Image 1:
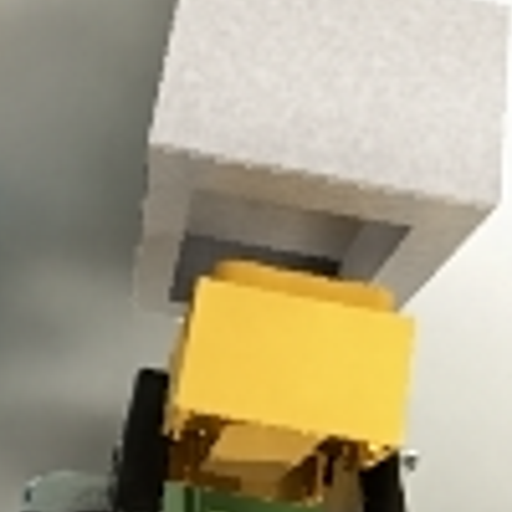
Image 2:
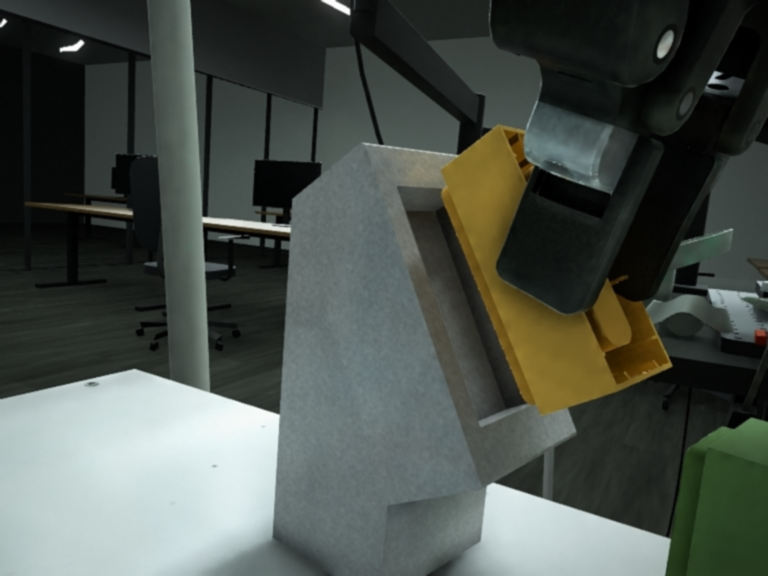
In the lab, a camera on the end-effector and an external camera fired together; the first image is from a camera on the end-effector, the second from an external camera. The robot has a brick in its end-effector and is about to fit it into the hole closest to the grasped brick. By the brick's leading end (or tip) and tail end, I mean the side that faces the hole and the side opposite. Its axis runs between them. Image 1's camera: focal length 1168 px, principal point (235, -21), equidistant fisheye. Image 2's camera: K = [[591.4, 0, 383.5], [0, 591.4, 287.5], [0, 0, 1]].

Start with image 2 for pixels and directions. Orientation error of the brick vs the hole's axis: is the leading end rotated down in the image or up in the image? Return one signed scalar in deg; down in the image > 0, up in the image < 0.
+3

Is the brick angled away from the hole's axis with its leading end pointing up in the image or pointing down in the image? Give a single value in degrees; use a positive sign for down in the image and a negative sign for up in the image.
+3

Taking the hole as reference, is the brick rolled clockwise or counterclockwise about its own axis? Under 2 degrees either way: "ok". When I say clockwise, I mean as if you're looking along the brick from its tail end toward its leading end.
ok

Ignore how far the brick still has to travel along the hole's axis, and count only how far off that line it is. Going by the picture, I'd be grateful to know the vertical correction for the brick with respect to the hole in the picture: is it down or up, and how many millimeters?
Up, 2.2 mm

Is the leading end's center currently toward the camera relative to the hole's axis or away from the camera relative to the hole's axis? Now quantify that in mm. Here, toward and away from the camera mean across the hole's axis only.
1.7 mm away

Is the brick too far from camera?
Yes
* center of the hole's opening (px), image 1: (273, 269)
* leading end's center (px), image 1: (275, 328)
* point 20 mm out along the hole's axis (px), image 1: (255, 384)
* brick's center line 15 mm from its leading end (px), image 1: (261, 414)
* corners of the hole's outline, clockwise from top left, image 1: (193, 187), (413, 226), (332, 328), (168, 300)
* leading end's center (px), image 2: (509, 289)
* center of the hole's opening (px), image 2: (474, 295)
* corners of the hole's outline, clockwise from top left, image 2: (396, 185), (469, 190), (546, 398), (480, 427)
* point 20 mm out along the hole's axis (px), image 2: (535, 267)
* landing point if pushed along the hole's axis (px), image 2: (480, 301)
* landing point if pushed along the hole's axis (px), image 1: (283, 275)
